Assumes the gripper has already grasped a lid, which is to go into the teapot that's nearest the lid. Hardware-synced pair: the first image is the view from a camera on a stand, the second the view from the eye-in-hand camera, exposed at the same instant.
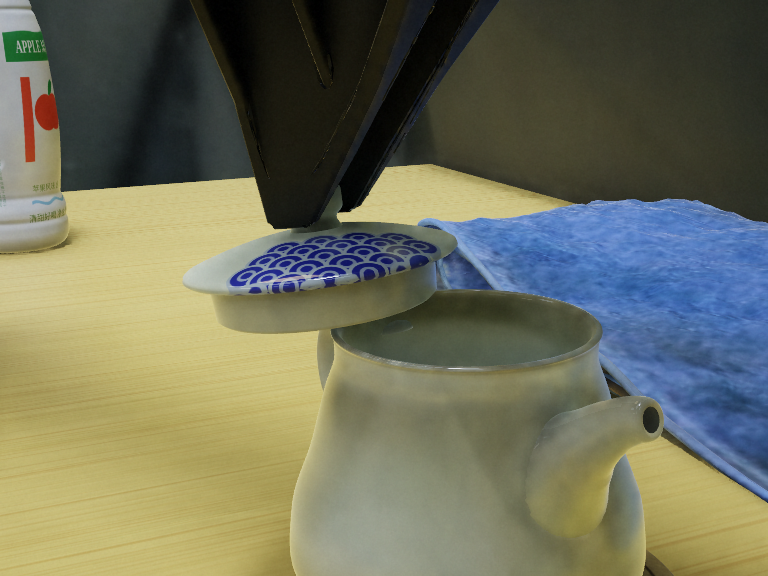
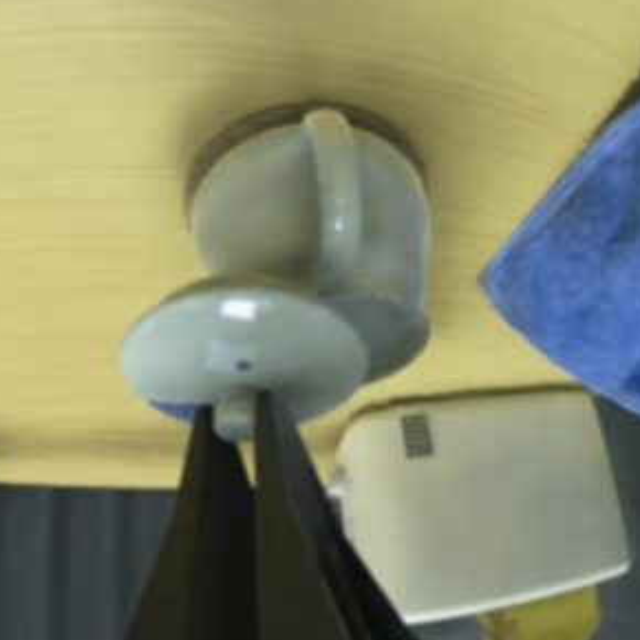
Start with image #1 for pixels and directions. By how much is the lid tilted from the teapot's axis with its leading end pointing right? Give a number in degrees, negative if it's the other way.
+6
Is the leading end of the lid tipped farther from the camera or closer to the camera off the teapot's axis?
Closer
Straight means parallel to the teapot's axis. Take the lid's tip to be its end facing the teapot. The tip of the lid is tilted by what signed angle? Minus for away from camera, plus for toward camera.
+3°
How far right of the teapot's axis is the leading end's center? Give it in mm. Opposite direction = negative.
-31.7
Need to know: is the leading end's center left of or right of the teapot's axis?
Left
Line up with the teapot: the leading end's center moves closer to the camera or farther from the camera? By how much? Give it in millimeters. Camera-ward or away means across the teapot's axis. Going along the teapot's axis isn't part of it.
Closer, 2.2 mm
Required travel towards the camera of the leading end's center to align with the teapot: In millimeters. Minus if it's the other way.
+2.2
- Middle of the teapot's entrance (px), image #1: (464, 323)
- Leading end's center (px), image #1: (327, 304)
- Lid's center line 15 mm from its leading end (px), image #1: (318, 241)
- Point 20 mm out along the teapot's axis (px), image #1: (464, 238)
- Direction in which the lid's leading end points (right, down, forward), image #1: [0.13, 0.97, 0.20]
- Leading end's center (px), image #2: (244, 337)
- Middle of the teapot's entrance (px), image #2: (330, 351)
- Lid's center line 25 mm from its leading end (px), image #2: (242, 421)
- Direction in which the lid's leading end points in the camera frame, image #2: [0.00, -0.84, 0.54]
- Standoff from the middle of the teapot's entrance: 4.5 mm
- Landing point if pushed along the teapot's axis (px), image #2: (243, 323)
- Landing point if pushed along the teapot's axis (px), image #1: (328, 323)
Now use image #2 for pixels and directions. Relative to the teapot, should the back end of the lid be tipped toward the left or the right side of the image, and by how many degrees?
Toward the right side, 3 degrees
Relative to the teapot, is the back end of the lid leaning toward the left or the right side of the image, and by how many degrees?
Toward the left side, 3 degrees
